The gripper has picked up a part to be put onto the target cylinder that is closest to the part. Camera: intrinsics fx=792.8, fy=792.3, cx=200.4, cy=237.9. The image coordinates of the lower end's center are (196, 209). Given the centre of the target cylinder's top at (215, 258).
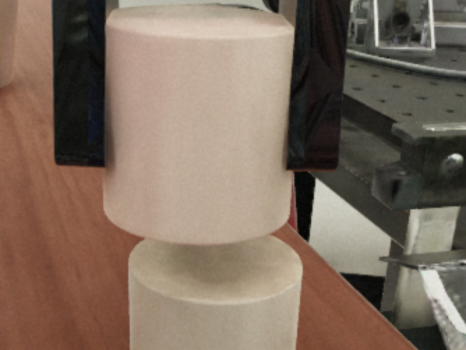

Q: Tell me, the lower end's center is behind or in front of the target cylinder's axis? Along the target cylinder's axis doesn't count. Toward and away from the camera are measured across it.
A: In front
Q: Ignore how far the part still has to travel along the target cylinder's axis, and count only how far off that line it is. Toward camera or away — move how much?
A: 3.1 mm away from the camera.
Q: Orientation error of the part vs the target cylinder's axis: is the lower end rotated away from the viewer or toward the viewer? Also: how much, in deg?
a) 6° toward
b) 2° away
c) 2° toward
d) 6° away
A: c
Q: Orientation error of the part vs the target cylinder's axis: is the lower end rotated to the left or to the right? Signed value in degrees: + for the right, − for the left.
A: 0
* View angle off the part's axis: 69°
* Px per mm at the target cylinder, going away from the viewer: 2.7
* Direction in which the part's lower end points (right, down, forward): [-0.03, 0.92, 0.40]
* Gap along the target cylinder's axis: 1.00 cm
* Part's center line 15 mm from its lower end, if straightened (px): (200, 116)
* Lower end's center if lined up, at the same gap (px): (217, 202)
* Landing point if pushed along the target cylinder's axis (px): (195, 266)
